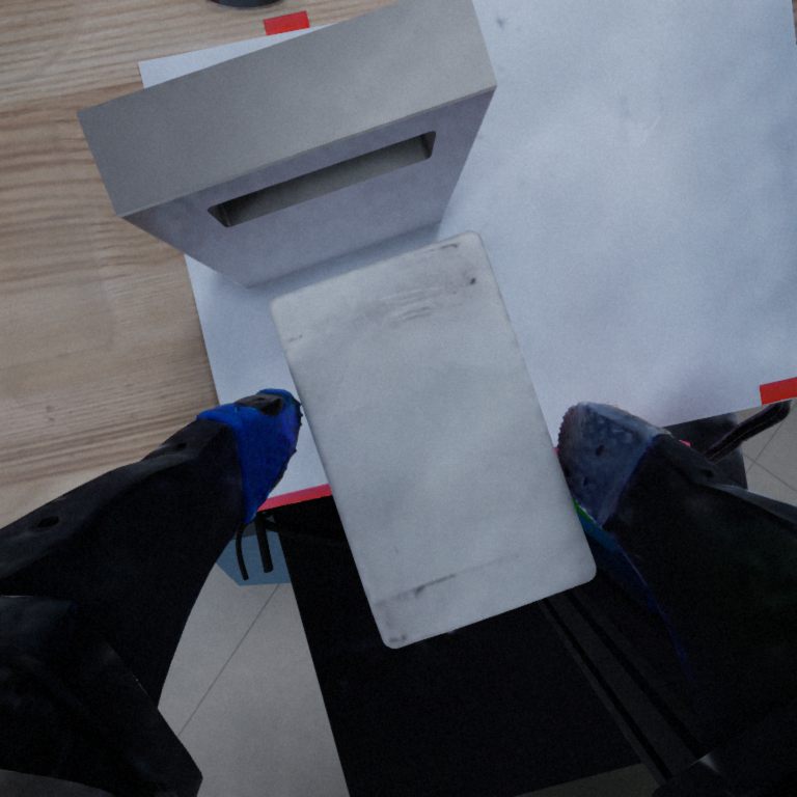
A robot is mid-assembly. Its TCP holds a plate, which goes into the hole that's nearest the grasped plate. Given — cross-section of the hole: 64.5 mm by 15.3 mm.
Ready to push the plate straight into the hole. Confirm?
Not yet. Tilt the plate's back end 5 degrees further from the camera, pivoting on its leading end. Move the plate 5 mm to the left. Then slide it straight in.

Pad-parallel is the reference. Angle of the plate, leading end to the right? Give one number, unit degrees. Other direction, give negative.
-22
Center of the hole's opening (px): (325, 181)
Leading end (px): (372, 268)
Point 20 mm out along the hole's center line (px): (349, 251)
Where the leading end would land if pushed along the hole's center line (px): (341, 176)
